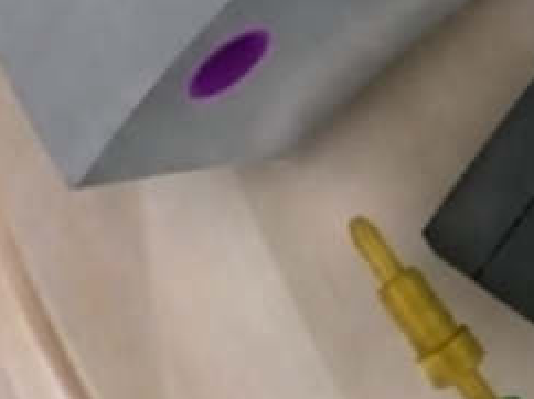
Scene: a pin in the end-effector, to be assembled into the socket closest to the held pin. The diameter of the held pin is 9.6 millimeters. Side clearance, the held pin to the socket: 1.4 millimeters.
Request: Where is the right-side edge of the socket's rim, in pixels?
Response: (264, 38)
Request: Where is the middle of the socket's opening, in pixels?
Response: (229, 65)
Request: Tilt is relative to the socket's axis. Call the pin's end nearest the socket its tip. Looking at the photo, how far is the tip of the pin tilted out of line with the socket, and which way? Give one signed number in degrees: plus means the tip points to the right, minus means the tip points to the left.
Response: 5.1°
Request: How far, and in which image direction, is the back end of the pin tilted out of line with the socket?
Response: 5.1° to the left
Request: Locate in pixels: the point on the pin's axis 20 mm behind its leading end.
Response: (430, 329)
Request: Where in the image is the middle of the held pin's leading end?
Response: (353, 219)
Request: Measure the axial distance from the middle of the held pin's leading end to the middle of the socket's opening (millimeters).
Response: 29
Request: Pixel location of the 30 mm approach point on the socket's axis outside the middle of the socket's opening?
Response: (354, 226)
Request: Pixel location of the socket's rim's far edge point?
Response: (239, 78)
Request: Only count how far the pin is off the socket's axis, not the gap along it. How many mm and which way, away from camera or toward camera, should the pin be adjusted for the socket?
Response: 7 mm toward the camera.
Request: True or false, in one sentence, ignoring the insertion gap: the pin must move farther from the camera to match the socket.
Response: False, it must not move farther from the camera.
